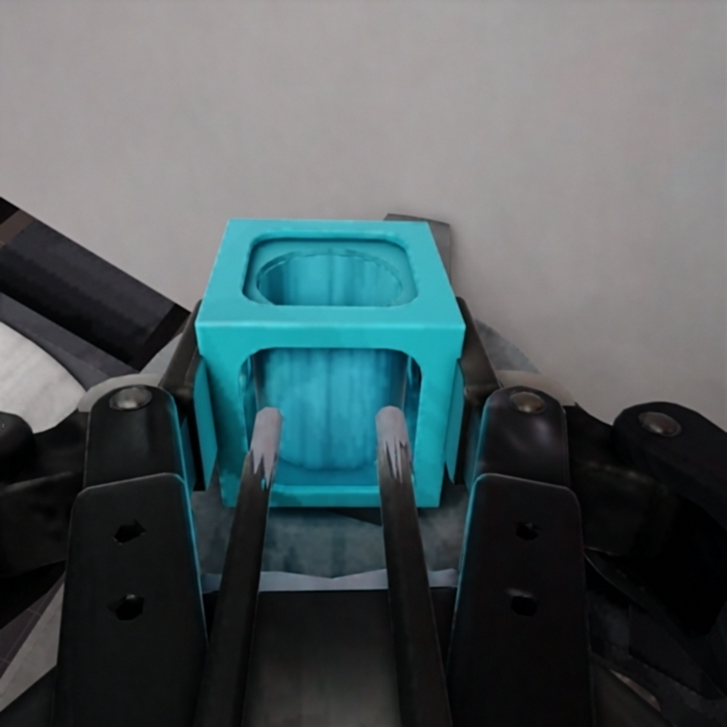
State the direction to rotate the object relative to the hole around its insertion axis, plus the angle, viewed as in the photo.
clockwise, 18°
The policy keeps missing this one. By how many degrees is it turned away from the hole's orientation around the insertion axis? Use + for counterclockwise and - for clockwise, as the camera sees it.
18°
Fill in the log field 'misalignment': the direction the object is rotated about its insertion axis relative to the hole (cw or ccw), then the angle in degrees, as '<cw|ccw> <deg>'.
ccw 18
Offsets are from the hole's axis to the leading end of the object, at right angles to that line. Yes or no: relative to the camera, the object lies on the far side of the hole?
No
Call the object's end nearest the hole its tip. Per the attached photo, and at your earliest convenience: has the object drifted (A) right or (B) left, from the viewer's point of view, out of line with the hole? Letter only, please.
B
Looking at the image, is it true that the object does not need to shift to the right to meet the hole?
No
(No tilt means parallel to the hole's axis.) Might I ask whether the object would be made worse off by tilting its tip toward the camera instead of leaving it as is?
Yes
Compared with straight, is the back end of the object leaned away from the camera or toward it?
Away from the camera
